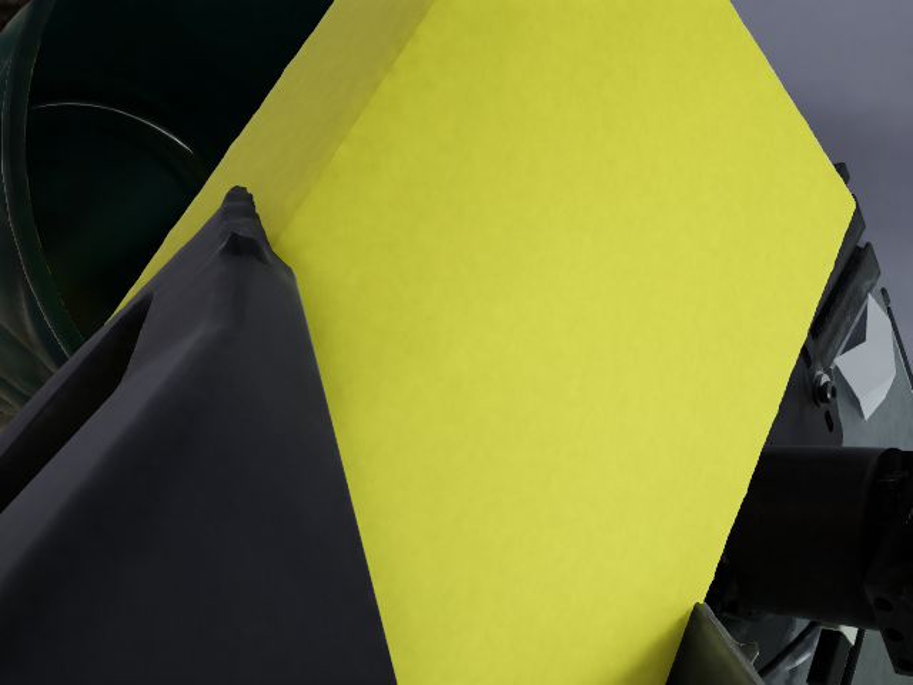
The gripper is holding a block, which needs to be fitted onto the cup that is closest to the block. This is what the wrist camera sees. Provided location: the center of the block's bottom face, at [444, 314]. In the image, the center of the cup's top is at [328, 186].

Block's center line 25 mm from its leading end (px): [592, 312]
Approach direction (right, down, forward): [-0.71, 0.05, 0.70]
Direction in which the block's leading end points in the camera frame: [-0.64, -0.02, 0.77]
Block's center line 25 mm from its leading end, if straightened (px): [606, 298]
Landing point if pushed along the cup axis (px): [333, 325]

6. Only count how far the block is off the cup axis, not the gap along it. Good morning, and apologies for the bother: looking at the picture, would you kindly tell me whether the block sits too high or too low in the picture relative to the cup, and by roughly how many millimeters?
Too low, by 19.7 mm

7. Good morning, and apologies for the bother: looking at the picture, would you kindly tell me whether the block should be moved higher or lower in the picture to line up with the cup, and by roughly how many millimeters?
Higher, by 19.7 mm

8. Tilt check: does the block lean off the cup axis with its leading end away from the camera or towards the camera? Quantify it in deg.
Away, 6 degrees

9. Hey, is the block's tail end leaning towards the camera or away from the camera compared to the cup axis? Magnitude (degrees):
Towards, 6 degrees
